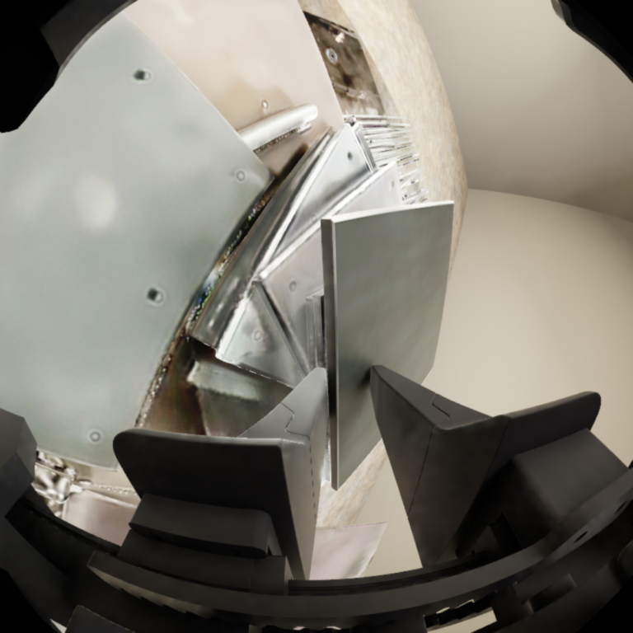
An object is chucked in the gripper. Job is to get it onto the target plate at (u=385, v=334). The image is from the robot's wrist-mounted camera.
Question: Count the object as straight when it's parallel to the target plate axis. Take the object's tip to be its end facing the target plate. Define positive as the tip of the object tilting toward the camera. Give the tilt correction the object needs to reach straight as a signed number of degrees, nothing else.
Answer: 3

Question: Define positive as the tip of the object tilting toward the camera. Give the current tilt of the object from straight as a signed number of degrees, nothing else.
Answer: -3

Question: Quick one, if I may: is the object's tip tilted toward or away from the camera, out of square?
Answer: Away

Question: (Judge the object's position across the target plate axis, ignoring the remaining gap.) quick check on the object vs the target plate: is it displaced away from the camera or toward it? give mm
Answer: toward the camera, 21.2 mm

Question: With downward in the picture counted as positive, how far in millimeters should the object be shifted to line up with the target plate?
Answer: +3.9 mm

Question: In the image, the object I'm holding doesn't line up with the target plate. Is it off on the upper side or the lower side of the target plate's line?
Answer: upper

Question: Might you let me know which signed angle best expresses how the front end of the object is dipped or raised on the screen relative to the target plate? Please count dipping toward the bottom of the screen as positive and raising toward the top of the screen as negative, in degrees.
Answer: -3°

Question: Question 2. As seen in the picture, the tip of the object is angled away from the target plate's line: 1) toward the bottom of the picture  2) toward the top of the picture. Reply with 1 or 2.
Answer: 2

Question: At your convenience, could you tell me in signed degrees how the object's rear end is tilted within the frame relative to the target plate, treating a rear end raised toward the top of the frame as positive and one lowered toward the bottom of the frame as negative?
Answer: -3°
